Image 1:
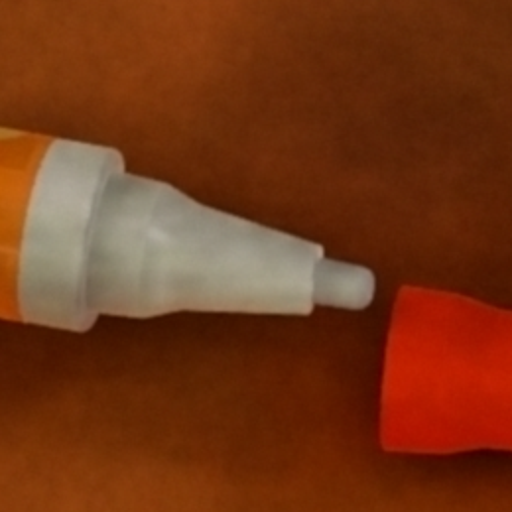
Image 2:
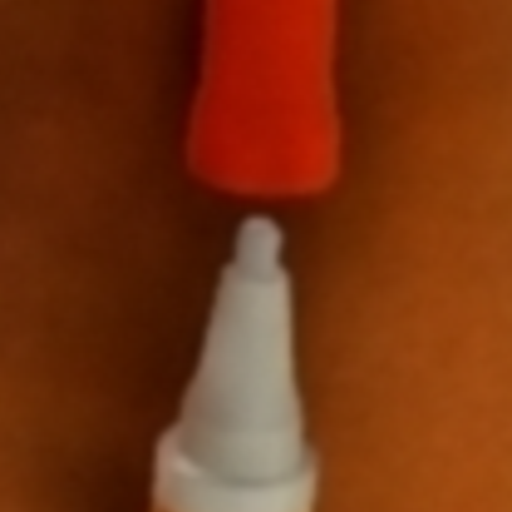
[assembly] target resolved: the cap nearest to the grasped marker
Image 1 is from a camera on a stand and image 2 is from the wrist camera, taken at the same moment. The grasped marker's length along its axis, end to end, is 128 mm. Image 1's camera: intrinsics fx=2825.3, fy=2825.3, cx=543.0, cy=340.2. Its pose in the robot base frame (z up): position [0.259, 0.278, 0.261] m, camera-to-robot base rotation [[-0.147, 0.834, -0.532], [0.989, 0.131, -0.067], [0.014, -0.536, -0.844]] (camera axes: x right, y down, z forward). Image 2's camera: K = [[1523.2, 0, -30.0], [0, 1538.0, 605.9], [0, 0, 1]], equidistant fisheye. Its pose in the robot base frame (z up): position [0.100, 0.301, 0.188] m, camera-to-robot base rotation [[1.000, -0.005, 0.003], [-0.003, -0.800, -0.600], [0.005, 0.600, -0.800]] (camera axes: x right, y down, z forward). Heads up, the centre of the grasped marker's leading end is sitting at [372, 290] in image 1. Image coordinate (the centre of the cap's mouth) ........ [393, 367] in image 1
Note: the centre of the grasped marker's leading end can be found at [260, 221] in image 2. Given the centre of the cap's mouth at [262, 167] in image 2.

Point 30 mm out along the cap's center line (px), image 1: [61, 331]
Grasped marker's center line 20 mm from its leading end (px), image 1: [145, 249]
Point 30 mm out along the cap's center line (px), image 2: [244, 430]
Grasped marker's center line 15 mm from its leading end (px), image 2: [246, 368]
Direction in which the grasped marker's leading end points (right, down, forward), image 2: [0.01, -0.84, -0.54]
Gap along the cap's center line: 2 mm
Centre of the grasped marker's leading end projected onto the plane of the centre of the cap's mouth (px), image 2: [261, 204]
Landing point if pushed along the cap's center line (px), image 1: [392, 292]
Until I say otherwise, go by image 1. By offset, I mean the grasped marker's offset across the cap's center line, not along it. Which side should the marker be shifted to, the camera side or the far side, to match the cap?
The far side, 7 mm.
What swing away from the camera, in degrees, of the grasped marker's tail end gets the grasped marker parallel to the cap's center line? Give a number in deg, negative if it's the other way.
2
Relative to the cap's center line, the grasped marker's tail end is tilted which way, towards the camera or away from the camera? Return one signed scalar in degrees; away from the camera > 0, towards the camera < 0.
-2
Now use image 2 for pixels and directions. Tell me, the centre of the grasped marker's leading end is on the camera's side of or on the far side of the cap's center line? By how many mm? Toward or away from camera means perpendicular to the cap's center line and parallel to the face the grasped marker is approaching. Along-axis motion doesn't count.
10 mm to the camera's side
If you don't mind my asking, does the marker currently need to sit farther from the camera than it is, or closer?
farther
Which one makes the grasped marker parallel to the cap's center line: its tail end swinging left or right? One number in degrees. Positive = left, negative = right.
-1
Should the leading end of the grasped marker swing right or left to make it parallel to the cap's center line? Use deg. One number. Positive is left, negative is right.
1
